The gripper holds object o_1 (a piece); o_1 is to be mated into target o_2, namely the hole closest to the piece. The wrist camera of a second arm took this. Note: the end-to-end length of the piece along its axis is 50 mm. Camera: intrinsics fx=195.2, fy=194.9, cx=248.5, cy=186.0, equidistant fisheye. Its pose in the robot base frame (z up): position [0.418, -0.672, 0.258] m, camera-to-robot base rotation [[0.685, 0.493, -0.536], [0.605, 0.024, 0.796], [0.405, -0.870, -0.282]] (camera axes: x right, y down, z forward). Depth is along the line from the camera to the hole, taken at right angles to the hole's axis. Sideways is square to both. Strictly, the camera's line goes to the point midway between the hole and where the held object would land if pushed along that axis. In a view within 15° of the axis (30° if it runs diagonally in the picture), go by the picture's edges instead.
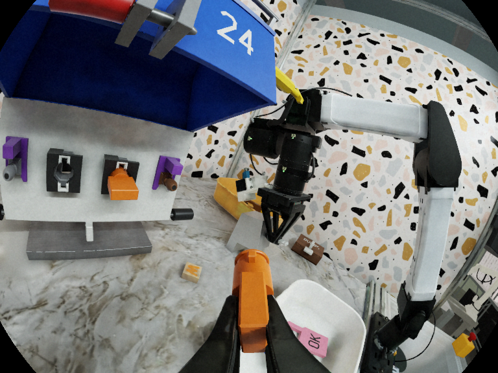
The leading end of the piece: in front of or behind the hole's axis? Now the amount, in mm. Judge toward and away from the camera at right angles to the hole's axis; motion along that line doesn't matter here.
Unclear from this view: somewhere between 9.0 mm in front and 10.0 mm behind. I'd look again from closer, or from another side.

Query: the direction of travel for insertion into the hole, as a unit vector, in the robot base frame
[-0.95, 0.00, -0.30]

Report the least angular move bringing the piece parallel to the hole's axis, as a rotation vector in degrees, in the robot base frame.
[0, -3, 0]

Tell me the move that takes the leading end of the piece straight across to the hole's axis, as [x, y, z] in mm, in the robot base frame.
[-0.9, 3.1, 2.8]

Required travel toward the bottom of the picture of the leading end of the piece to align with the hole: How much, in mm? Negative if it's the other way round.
-3.9

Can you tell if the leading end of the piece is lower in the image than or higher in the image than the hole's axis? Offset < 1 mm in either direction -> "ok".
Lower

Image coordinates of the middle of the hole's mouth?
(266, 232)

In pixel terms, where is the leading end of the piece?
(265, 234)

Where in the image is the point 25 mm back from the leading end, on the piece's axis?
(276, 239)

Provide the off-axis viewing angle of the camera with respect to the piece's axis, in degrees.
63.5

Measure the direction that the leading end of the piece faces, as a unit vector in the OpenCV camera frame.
[-0.76, -0.25, 0.59]

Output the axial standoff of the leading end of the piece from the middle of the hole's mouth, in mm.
1.3

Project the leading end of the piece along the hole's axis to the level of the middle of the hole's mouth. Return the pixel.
(265, 234)

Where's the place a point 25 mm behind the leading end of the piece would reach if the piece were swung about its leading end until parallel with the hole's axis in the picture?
(276, 238)
